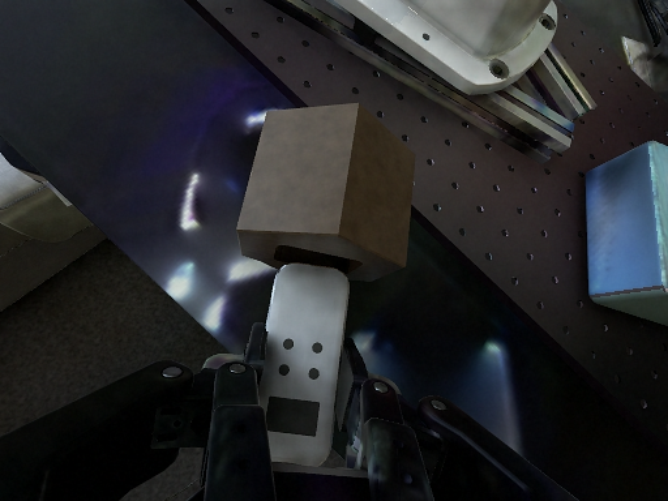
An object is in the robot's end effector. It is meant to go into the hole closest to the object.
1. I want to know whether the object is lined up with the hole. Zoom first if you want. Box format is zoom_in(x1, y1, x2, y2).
zoom_in(160, 141, 520, 501)
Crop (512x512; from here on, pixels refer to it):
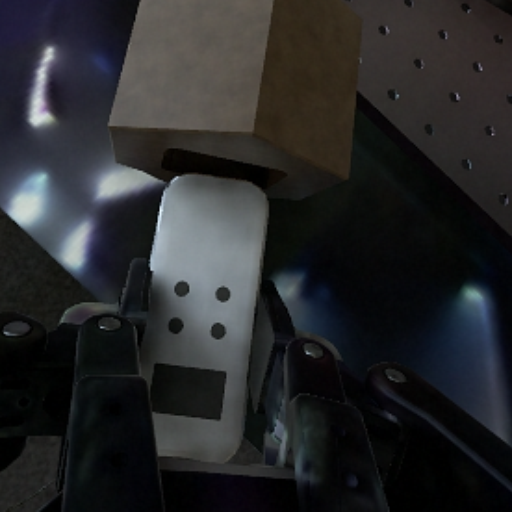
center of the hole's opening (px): (221, 170)
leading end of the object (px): (218, 183)
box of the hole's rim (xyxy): [160, 145, 292, 190]
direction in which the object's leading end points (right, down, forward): [0.13, -0.94, 0.31]
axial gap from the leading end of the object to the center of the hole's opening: 2.0 mm
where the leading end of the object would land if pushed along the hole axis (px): (219, 178)

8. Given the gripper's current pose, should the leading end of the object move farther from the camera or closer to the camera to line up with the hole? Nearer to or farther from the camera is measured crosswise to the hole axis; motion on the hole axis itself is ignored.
closer

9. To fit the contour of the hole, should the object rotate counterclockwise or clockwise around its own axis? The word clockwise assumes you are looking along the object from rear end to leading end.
clockwise

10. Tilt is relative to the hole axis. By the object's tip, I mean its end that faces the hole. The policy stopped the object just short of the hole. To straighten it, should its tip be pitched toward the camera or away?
Its tip should be pitched toward the camera.

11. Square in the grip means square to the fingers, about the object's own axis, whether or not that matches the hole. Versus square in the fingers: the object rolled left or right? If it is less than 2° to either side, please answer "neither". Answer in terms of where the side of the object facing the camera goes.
left
